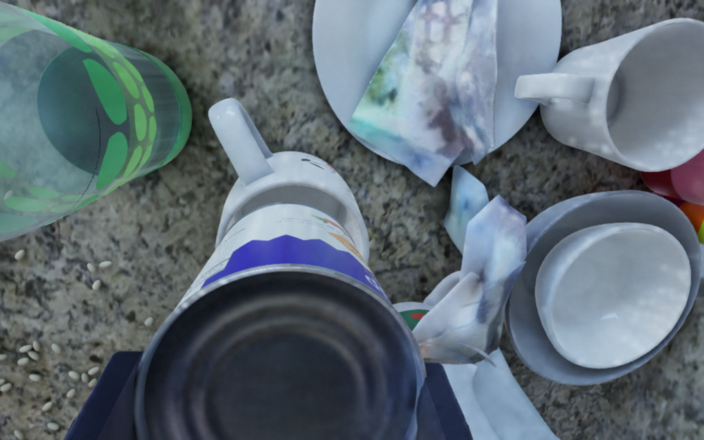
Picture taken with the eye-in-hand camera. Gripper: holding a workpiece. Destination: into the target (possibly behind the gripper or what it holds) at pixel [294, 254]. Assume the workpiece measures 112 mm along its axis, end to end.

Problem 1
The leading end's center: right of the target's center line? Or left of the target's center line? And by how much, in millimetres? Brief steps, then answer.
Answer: Leading end at [288, 274], target at [294, 254]
Gap along the axis ≈ 28.3 mm
Pushed straight in, it lands at [287, 254]
Its miss has a component of 6.9 px left
Scale that way ≈ 1.75 px/mm
Offset = 6.9 / 1.75 = 3.9 mm
=> Left, 3.9 mm
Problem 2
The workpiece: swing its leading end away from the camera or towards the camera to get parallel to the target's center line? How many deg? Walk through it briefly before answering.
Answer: If it were straight, the workpiece would be seen about 23° from end-on
It's seen about 18° from end-on
Its tail end leans 23 - 18 = 5° towards the camera, so its leading end points away from the camera
=> Towards, 5°
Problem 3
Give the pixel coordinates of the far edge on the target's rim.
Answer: [297, 318]
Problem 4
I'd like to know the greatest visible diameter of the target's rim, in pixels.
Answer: 144 px
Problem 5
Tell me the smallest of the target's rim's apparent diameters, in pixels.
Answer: 131 px
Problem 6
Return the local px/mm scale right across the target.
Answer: 1.7
